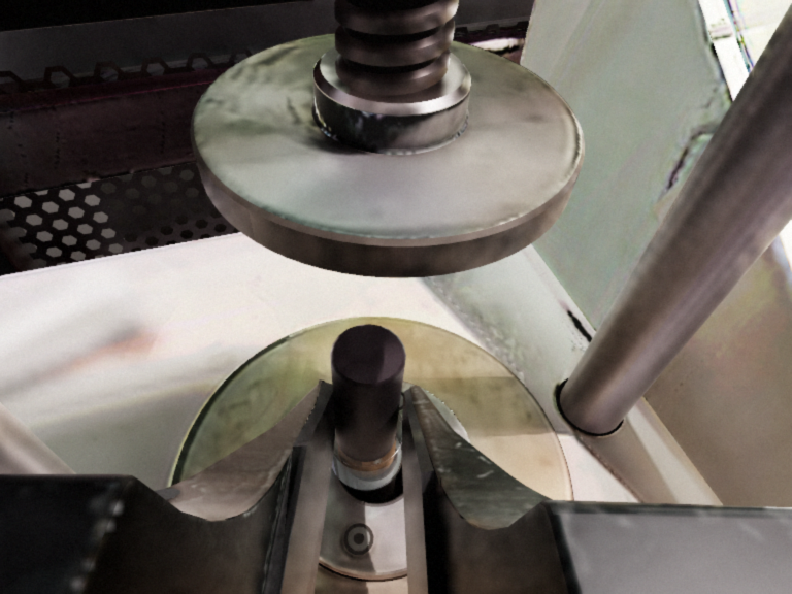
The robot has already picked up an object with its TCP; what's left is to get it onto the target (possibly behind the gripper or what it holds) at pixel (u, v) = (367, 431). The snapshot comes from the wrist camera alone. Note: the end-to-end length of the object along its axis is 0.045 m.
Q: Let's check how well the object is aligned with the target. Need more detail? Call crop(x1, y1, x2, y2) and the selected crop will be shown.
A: crop(240, 290, 500, 550)
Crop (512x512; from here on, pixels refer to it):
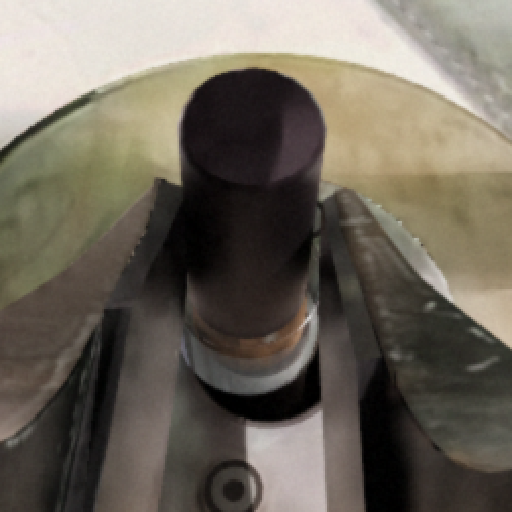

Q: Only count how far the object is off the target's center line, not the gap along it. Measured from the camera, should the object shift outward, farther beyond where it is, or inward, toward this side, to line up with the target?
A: Outward

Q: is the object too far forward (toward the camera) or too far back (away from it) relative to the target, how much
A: too far forward, 2 mm

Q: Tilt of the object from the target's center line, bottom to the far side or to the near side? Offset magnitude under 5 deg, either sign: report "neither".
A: neither

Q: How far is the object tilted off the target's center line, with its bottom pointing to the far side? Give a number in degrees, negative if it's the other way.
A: 1.3

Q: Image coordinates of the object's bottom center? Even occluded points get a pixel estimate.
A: [247, 284]

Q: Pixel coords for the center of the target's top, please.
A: [250, 278]

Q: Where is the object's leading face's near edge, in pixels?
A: [246, 342]

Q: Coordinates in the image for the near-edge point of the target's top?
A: [248, 354]

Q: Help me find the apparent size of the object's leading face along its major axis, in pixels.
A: 117

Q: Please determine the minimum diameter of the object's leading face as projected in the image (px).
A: 109

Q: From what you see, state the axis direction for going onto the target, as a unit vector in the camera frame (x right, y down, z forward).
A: [-0.05, 0.65, 0.76]

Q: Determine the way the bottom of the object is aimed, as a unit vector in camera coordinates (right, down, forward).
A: [-0.06, 0.63, 0.77]

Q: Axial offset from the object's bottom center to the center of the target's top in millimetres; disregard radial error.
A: 2 mm

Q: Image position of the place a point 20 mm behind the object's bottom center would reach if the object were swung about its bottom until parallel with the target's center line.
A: [248, 220]

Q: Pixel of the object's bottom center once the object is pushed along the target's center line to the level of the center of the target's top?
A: [247, 291]

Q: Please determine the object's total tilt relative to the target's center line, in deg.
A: 1.3
